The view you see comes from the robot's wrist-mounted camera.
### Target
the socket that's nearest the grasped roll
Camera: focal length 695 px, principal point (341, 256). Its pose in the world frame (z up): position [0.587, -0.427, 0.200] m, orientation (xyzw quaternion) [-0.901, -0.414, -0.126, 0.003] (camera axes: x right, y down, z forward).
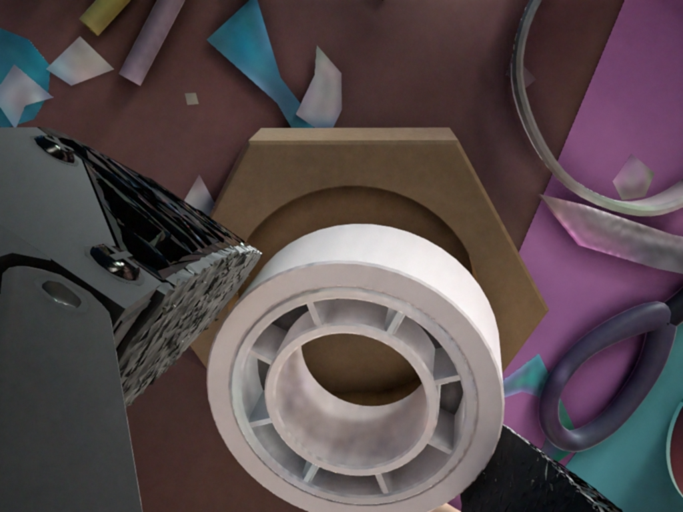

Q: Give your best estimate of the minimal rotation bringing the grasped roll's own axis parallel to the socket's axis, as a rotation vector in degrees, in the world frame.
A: [-7, 3, 1]
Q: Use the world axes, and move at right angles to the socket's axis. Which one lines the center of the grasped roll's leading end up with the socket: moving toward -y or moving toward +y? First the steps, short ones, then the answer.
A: Move to the right ≈ -3.1 mm, along [0.65, 0.71, 0.26]
Move away from the viewer ≈ 0.8 mm, along [0.76, -0.61, -0.23]
y: -3.1 × 0.71 + 0.8 × -0.61 = -2.7 mm
Answer: -y
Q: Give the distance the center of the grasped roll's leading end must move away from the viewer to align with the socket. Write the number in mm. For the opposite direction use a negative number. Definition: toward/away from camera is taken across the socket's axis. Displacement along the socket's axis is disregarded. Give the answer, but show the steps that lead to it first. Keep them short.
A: Leading end at (366, 347), socket at (353, 309)
Gap along the axis ≈ 21.0 mm
Pushed straight in, it lands at (367, 306)
Its miss has a component of 3.1 px toward the viewer
Scale that way ≈ 4.04 px/mm
Offset = 3.1 / 4.04 = 0.8 mm
Answer: 0.8
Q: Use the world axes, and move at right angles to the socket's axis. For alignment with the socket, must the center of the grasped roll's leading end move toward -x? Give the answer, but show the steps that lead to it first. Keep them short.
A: Move to the right ≈ -3.1 mm, along [0.65, 0.71, 0.26]
Move away from the viewer ≈ 0.8 mm, along [0.76, -0.61, -0.23]
x: -3.1 × 0.65 + 0.8 × 0.76 = -1.4 mm
Answer: Yes
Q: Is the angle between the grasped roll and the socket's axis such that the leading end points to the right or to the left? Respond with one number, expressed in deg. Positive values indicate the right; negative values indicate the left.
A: 7
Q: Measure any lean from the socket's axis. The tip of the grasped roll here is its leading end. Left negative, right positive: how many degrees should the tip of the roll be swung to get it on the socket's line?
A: -7°
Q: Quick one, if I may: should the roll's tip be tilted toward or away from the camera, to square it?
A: Away
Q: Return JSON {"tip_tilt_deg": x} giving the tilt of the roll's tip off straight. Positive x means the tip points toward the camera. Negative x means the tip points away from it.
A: {"tip_tilt_deg": 2}
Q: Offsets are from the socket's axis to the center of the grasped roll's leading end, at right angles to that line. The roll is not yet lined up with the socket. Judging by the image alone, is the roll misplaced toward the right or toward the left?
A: Toward the right
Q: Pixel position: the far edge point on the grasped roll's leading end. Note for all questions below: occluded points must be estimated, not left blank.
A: (361, 456)
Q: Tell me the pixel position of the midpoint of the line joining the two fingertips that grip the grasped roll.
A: (362, 354)
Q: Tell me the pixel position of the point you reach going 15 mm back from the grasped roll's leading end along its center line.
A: (354, 386)
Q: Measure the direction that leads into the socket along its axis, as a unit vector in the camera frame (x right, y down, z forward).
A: [0.04, -0.32, 0.95]
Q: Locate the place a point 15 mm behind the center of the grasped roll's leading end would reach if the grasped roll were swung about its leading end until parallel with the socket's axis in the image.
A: (365, 385)
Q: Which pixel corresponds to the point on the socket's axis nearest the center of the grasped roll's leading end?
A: (350, 350)
